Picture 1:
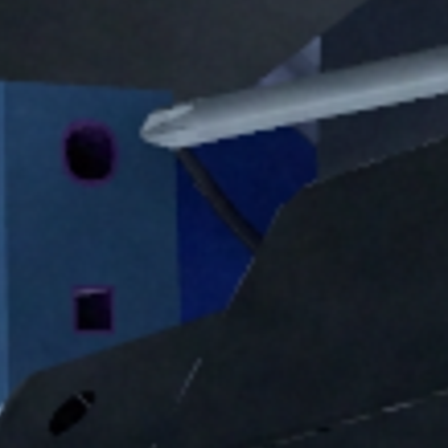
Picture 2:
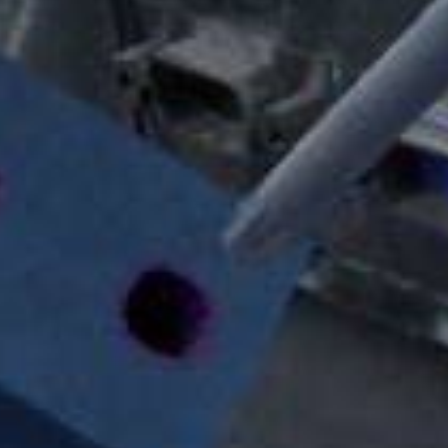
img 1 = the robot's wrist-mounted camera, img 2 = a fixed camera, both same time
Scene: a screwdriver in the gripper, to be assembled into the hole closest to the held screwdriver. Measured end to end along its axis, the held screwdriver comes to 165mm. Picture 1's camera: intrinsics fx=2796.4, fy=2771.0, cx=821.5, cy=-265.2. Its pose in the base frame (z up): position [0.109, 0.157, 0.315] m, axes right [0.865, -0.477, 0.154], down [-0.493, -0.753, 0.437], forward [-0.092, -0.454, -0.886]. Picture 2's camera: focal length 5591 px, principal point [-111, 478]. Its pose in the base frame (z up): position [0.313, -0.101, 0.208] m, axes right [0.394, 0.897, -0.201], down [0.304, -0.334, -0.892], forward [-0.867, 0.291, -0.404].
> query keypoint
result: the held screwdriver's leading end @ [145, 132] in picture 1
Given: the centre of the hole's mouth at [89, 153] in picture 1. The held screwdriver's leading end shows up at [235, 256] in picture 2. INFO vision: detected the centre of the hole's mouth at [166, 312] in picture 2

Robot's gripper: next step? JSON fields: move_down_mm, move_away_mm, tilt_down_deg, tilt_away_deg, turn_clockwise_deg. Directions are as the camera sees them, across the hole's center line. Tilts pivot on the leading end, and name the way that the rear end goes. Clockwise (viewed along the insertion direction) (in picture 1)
{"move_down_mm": 0.6, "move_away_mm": 0.5, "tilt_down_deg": -2, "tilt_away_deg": 2, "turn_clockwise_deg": 0}
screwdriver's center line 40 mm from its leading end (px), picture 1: [396, 79]
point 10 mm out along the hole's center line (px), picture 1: [147, 137]
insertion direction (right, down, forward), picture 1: [-0.75, 0.25, 0.62]
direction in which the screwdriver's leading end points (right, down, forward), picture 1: [-0.74, 0.22, 0.64]
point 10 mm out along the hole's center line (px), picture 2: [222, 265]
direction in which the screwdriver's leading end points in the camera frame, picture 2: [-0.29, 0.32, 0.90]
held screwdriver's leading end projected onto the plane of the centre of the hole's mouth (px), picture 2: [175, 308]
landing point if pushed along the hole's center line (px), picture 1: [84, 148]
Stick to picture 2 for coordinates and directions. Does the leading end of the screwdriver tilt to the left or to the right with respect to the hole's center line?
right
